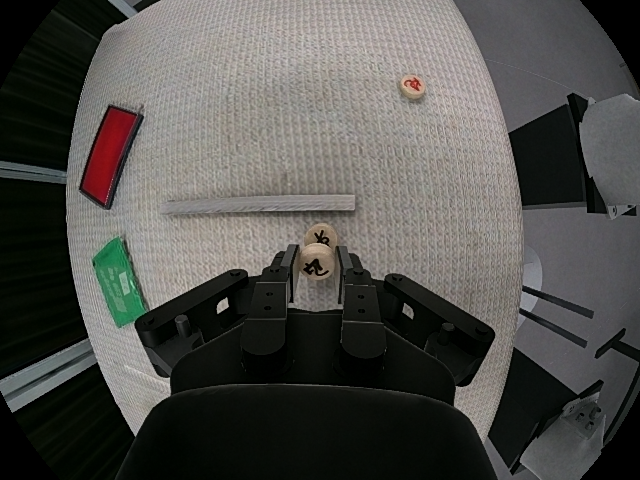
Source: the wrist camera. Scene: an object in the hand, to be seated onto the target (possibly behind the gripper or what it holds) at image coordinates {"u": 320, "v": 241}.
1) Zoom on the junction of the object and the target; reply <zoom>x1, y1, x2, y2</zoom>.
<zoom>270, 200, 370, 300</zoom>
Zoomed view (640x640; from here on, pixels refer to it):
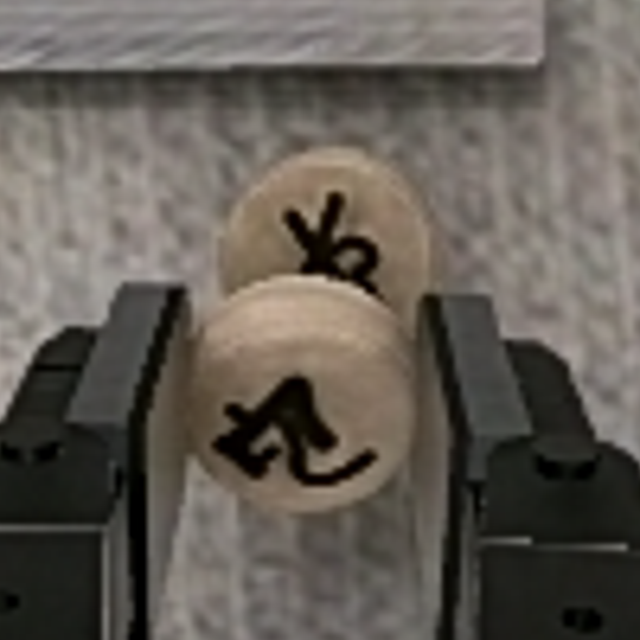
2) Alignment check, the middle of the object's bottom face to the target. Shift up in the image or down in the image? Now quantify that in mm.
9.8 mm up
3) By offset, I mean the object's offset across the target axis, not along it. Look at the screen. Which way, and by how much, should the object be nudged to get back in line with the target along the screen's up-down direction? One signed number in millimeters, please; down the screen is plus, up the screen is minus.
-9.8 mm
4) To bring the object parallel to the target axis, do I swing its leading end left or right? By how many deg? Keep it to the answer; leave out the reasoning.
3° right
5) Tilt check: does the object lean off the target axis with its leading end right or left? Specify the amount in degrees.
3° left
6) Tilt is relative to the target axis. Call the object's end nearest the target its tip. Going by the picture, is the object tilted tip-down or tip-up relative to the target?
tip-up
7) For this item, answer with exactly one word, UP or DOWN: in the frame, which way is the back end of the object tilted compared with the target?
DOWN
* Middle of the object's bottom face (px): (302, 364)
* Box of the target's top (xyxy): [221, 160, 429, 369]
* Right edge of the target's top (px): (432, 266)
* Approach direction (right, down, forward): [0.06, -0.07, 1.00]
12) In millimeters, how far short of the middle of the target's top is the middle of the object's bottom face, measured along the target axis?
Hard to tell from nearly end-on: about 0 to 17 mm. A side view would settle it.
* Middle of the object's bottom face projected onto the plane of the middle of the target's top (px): (308, 353)
